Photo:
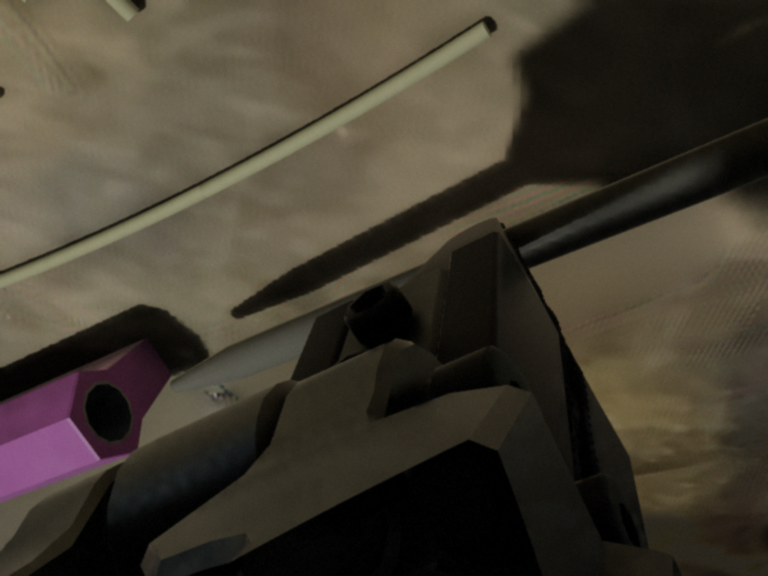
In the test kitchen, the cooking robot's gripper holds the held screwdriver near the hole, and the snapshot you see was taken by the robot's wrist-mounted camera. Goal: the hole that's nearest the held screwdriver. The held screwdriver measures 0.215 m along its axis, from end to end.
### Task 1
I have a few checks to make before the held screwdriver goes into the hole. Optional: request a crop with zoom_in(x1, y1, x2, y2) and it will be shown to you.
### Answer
zoom_in(40, 220, 320, 500)
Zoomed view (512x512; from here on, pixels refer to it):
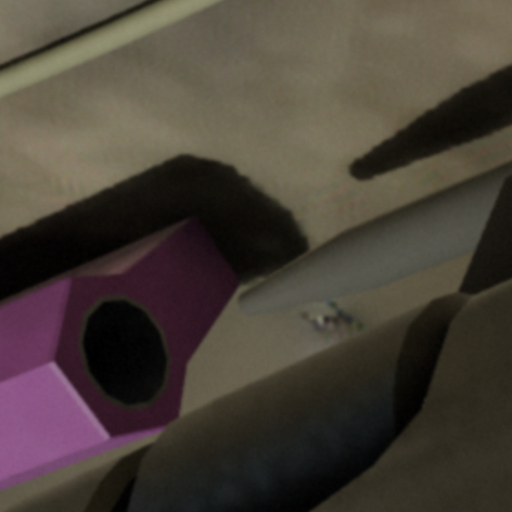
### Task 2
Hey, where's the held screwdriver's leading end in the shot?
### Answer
(247, 303)
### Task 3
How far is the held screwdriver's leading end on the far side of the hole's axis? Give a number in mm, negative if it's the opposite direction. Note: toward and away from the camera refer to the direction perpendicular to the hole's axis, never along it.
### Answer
3.0
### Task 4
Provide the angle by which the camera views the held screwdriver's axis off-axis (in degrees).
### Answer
44°
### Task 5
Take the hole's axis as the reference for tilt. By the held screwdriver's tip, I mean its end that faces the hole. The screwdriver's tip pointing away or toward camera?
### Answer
away
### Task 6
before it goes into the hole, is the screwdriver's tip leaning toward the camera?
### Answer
no
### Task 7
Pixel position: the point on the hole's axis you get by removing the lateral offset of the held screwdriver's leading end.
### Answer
(227, 311)
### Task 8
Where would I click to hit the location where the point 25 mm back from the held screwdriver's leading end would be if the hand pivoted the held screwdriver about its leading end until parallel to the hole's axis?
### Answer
(467, 216)
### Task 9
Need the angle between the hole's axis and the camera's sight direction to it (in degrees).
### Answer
47°
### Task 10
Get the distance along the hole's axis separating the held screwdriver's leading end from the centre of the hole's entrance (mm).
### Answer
12.7 mm
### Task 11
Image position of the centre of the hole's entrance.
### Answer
(126, 351)
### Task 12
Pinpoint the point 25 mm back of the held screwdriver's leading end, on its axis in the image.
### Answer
(445, 224)
